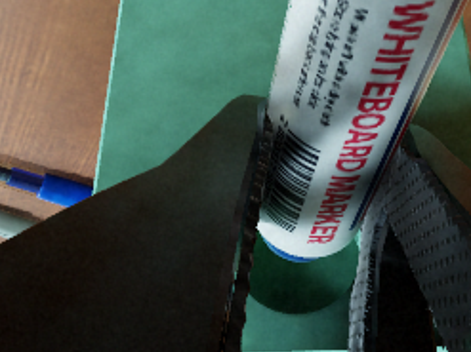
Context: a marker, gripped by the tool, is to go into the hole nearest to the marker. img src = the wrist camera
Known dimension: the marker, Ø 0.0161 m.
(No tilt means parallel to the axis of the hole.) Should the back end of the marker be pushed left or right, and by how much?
Left, 13°
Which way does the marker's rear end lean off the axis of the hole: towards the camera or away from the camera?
away
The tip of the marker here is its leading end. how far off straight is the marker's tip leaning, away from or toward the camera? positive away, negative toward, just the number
-2°
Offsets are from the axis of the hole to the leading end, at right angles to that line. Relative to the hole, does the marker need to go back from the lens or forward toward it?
Forward toward the lens, 2.3 mm.
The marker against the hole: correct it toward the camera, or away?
toward the camera
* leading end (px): (298, 224)
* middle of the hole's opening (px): (296, 244)
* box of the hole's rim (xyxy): [232, 181, 362, 314]
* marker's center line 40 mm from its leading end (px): (351, 70)
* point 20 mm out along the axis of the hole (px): (284, 194)
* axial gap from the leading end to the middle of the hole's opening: 1.5 mm
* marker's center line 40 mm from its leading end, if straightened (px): (269, 94)
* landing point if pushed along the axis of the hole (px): (299, 227)
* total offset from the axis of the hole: 2.5 mm
